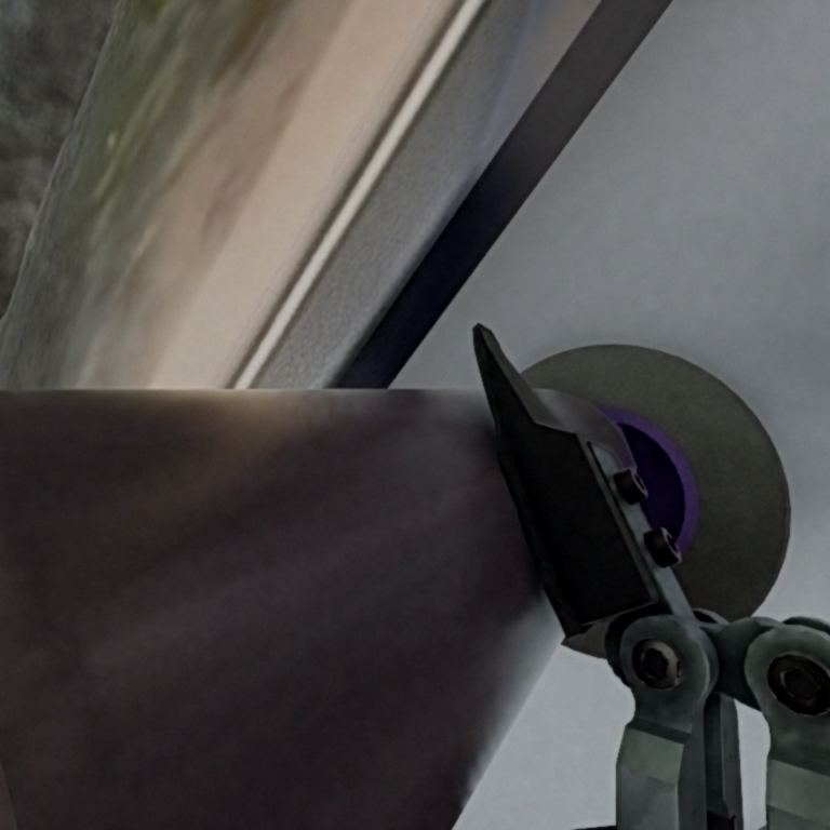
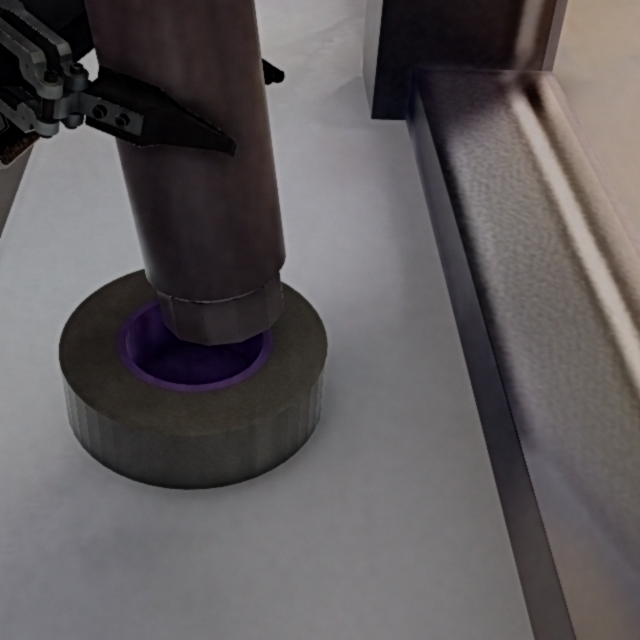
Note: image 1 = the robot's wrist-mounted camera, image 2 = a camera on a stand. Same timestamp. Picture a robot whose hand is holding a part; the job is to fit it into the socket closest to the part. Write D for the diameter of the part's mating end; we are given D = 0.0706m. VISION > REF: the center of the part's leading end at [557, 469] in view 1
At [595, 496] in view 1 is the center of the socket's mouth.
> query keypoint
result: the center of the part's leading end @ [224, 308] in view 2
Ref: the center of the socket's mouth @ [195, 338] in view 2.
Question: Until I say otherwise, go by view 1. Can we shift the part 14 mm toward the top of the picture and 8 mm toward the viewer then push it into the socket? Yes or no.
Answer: No. That move goes the wrong way. Swing the part's tail end 8° toward the top of the picture and 2° away from the viewer, pivoting on its leading end. Shift the part 14 mm toward the bottom of the picture and 8 mm toward the viewer. Then guide it straight in.
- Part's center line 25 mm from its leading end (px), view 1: [539, 478]
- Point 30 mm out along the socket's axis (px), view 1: [575, 500]
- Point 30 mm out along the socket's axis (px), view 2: [193, 294]
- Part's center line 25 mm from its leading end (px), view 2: [217, 268]
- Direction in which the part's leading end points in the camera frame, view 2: [0.08, 0.81, 0.59]
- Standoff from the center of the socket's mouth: 23 mm
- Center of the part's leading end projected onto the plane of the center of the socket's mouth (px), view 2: [224, 341]
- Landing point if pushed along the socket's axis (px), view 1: [573, 469]
